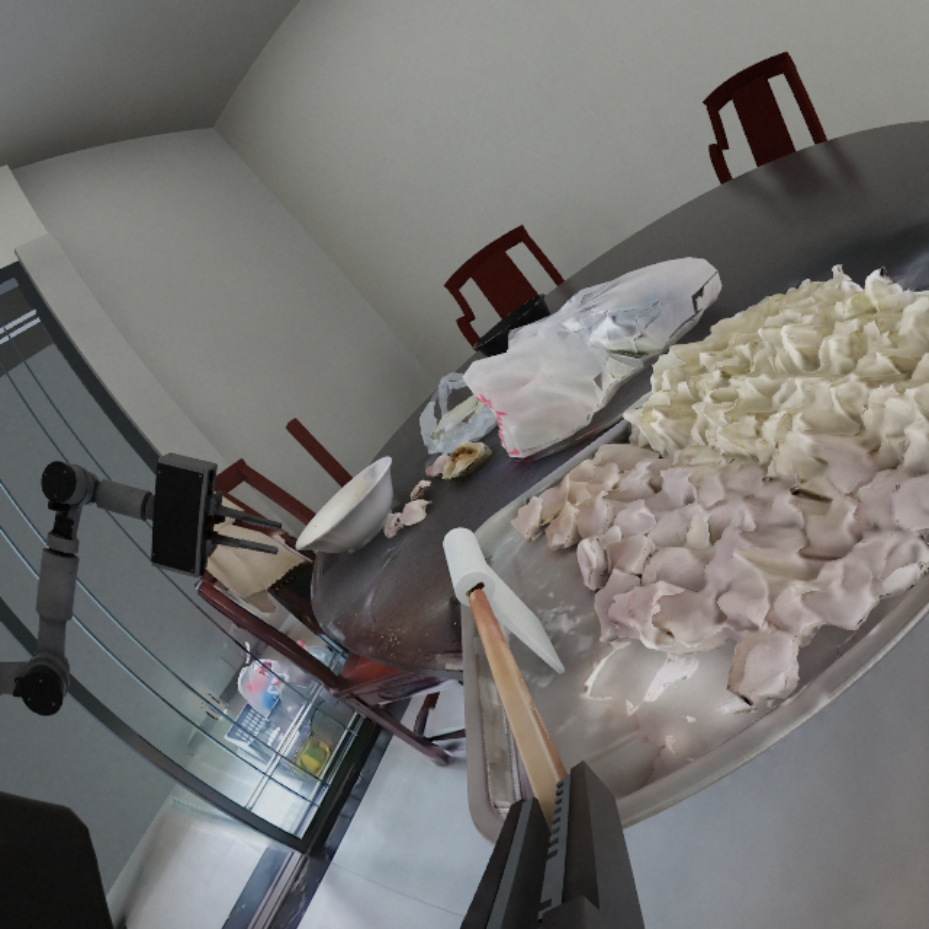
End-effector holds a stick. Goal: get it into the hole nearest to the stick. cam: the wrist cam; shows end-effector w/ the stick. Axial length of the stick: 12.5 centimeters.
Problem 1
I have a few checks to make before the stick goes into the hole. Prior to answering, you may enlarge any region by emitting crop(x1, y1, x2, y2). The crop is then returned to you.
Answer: crop(390, 530, 540, 680)
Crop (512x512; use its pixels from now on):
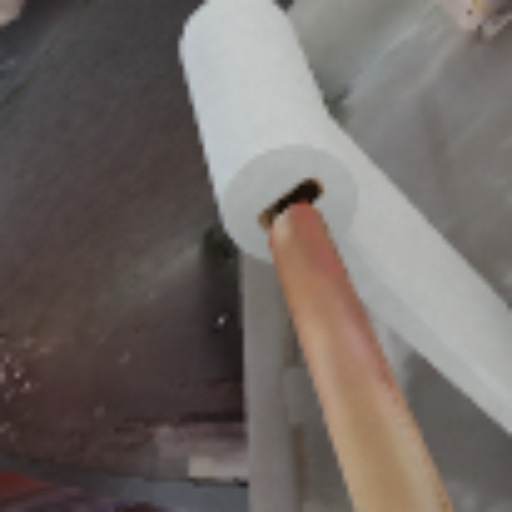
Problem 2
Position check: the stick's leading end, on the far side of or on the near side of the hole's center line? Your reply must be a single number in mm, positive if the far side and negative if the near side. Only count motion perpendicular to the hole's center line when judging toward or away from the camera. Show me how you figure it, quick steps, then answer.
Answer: Leading end at (290, 216), hole at (290, 205)
Gap along the axis ≈ 8.1 mm
Pushed straight in, it lands at (279, 183)
Its miss has a component of 24.5 px to the near side
Scale that way ≈ 7.14 px/mm
Offset = 24.5 / 7.14 = 3.4 mm
Final answer: -3.4
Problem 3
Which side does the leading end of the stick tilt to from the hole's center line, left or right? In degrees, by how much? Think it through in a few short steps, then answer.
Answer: Leading end at (290, 216)
50 mm back along its center line: (396, 491)
If it were straight, that would be at (382, 491)
The difference has a component of 14.0 px right
At about 11.38 px/mm, that's 14.0 / 11.38 = 1.2 mm
Its back end leans asin(1.2 / 50) = 1° that way, so its leading end points left
Final answer: left, 1 degree
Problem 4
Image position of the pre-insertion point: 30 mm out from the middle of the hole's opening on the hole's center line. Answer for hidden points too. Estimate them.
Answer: (337, 344)
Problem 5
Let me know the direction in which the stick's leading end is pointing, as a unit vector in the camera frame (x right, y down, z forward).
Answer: [-0.17, -0.25, 0.95]
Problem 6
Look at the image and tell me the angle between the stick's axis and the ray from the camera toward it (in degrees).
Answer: 32 degrees
